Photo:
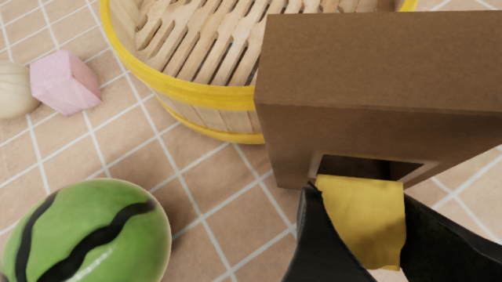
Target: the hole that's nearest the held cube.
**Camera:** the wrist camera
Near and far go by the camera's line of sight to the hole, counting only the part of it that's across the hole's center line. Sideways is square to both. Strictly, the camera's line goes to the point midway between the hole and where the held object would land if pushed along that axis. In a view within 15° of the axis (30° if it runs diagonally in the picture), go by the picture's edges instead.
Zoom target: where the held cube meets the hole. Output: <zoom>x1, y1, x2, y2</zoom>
<zoom>302, 60, 502, 260</zoom>
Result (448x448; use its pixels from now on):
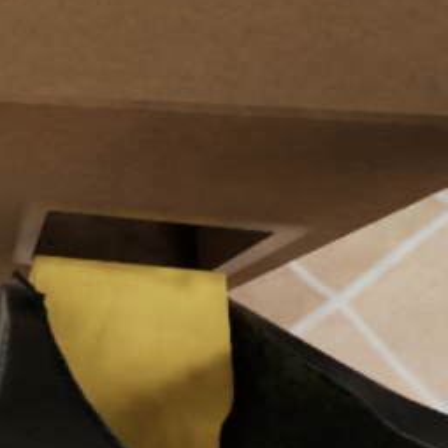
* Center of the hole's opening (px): [131, 249]
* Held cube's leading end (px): [111, 276]
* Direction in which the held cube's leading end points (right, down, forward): [0.13, -0.95, 0.29]
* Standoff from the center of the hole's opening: 3.4 mm
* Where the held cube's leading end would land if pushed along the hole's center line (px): [111, 261]

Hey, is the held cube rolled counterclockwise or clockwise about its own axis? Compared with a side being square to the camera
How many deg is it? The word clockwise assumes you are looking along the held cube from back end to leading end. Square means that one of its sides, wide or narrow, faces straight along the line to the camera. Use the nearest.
Clockwise, 9 deg

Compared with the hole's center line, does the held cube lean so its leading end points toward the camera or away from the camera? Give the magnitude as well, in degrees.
Toward, 4 deg

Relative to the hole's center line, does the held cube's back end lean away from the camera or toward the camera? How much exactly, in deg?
Away, 4 deg

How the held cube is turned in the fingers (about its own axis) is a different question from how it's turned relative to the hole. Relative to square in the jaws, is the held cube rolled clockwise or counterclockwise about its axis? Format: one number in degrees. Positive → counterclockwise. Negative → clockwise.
+13

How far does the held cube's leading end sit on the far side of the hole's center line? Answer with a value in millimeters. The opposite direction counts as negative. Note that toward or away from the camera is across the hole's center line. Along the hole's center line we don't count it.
+10.6

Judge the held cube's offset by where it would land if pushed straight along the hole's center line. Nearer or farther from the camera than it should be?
farther

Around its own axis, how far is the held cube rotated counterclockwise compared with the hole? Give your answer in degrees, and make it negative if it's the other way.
+2

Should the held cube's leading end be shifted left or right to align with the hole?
Right

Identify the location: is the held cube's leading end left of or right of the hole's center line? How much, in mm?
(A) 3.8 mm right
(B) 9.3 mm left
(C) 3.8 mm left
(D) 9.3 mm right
C
